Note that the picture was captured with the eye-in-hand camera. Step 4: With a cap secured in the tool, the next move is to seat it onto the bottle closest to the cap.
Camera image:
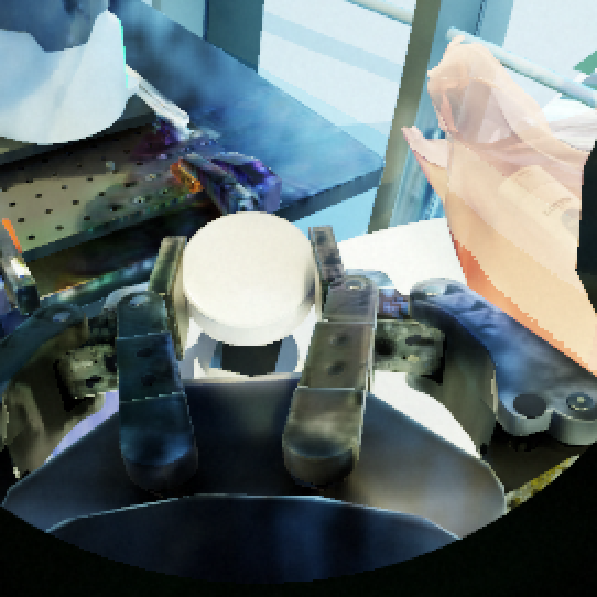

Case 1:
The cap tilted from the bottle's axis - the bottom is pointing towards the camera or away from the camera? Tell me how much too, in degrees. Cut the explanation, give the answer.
15° away
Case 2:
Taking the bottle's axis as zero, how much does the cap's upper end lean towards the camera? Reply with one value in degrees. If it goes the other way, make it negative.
15
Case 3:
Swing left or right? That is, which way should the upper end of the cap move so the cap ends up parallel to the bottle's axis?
right
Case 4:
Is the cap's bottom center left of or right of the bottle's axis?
left
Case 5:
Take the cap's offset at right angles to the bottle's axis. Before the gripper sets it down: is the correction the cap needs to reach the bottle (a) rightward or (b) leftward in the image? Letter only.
a
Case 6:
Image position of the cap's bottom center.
(250, 287)
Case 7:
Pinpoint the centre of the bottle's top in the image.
(247, 350)
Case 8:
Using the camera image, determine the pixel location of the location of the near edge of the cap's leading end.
(244, 347)
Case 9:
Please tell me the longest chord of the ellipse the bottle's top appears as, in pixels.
104
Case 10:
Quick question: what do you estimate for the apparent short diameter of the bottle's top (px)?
78
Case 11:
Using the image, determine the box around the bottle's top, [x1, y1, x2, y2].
[195, 312, 298, 392]
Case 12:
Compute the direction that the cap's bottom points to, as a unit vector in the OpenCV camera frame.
[0.06, 0.66, 0.75]
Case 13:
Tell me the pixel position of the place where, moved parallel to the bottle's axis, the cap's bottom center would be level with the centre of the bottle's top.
(242, 349)
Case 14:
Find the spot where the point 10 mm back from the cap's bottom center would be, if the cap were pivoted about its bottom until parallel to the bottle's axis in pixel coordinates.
(252, 263)
